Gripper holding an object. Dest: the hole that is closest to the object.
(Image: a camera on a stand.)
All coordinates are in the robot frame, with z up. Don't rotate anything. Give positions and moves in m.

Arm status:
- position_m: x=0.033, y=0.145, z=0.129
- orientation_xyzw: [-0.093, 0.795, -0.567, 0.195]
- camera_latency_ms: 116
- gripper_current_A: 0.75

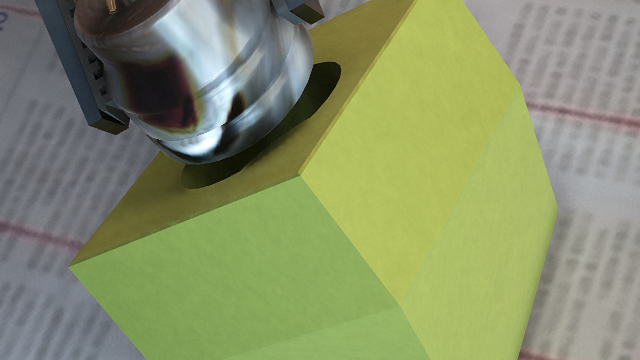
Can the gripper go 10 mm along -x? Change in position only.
x=-0.010, y=0.000, z=0.000
